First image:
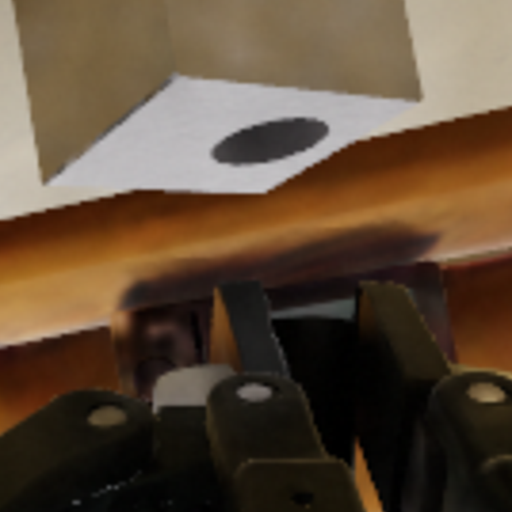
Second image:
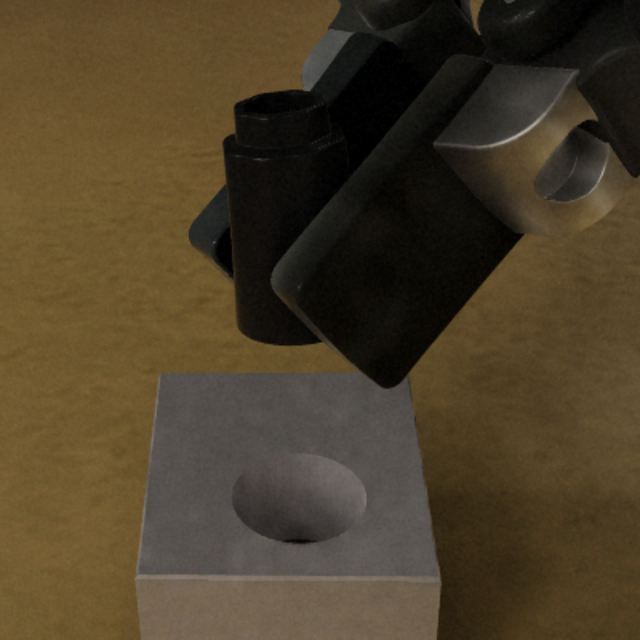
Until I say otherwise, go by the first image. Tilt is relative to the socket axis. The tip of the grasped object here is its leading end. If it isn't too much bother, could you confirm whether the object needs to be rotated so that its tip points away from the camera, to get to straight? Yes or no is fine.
No
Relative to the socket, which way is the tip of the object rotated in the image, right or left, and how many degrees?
Right, 10 degrees
